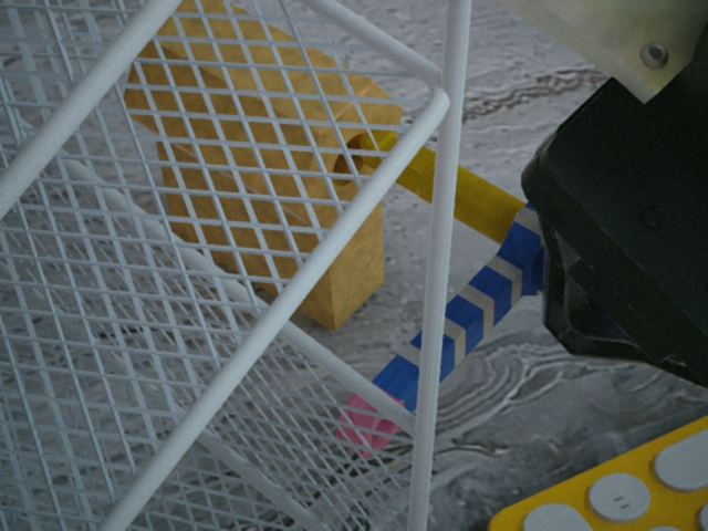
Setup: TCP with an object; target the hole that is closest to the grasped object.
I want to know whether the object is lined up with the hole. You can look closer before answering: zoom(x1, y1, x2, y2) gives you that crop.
zoom(290, 20, 530, 260)
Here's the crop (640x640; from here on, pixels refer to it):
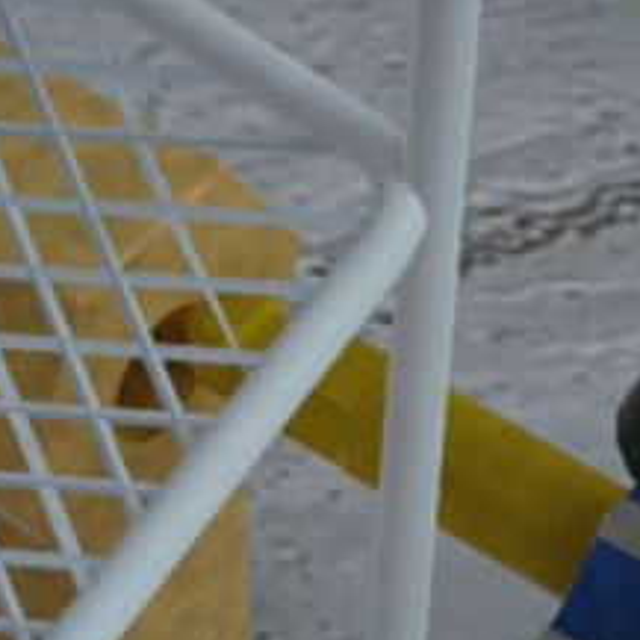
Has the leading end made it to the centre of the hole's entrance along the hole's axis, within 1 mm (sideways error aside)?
yes
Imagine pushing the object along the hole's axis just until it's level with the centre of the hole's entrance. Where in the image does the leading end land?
(205, 318)
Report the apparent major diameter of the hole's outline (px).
157 px
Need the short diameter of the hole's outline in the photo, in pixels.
70 px
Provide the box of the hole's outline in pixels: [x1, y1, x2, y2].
[114, 303, 211, 444]
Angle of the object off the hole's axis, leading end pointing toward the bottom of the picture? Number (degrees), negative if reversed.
-1
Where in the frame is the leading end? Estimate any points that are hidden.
(206, 319)
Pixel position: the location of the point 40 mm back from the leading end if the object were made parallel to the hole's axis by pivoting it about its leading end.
(548, 509)
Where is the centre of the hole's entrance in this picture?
(163, 374)
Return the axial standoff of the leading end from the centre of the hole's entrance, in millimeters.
0.1 mm
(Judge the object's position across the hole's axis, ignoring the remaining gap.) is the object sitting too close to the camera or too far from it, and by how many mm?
too far from the camera, 2.1 mm
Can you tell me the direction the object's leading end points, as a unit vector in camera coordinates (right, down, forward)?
[-0.77, -0.48, 0.42]
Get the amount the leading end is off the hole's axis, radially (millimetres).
6.8 mm
